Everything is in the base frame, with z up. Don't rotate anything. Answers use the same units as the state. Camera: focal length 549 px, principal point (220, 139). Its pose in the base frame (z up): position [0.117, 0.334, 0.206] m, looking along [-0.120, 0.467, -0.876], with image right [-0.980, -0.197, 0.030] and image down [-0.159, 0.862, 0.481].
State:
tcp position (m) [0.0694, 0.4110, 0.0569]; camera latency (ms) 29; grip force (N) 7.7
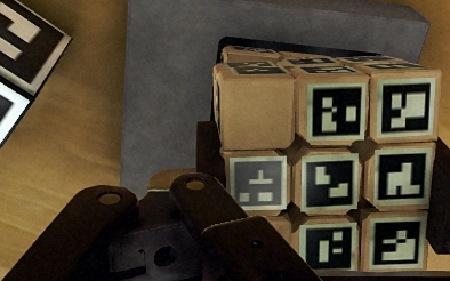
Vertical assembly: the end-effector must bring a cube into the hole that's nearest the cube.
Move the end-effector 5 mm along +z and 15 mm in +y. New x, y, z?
[0.0694, 0.4260, 0.0619]

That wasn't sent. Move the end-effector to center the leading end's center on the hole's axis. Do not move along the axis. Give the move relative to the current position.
[-0.0004, 0.0009, 0.0000]
